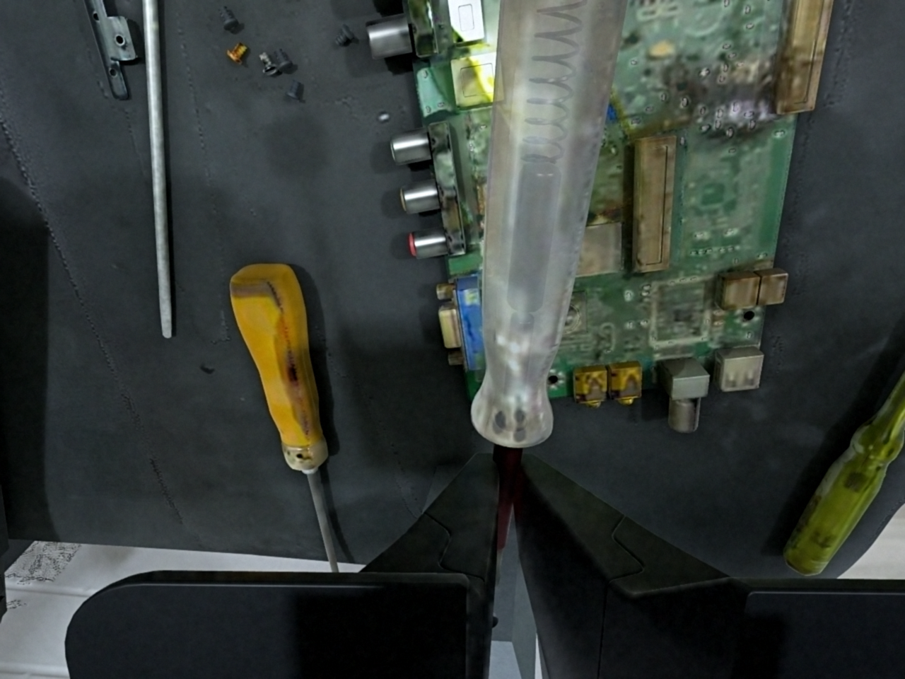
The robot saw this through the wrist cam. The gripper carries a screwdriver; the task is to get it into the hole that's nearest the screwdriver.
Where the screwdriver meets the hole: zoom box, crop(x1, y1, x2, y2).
crop(410, 499, 590, 679)
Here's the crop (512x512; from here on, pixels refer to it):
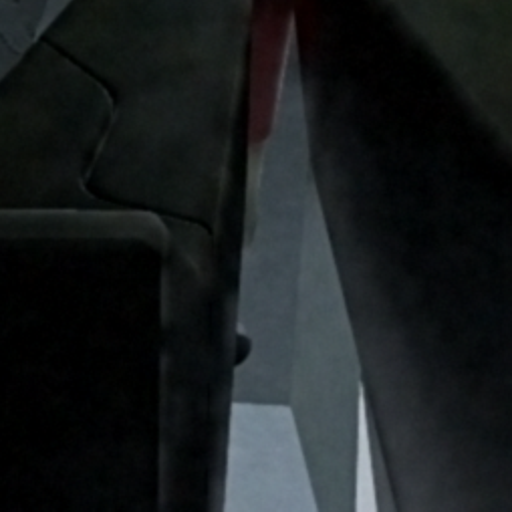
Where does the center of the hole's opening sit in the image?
(221, 343)
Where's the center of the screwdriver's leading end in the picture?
(232, 252)
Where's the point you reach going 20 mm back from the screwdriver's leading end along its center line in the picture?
(246, 145)
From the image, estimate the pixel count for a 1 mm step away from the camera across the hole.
9.5
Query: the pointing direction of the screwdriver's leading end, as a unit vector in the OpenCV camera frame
[-0.01, 0.78, 0.62]
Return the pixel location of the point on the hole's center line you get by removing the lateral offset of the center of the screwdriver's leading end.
(196, 256)
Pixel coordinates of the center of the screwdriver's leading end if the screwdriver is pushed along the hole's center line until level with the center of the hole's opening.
(255, 339)
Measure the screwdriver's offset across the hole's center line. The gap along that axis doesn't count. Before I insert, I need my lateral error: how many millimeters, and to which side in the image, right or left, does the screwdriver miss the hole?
3.4 mm, right
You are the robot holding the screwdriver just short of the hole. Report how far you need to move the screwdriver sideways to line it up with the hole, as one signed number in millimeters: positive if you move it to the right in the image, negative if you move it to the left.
-3.4 mm
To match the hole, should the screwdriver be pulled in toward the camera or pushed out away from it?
Pushed out
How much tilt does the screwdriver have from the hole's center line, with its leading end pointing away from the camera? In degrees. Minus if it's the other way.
+14
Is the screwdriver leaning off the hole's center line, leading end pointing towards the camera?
no
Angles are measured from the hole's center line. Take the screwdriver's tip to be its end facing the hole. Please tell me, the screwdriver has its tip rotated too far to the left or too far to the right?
Too far to the left.
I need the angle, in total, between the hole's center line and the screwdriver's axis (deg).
17
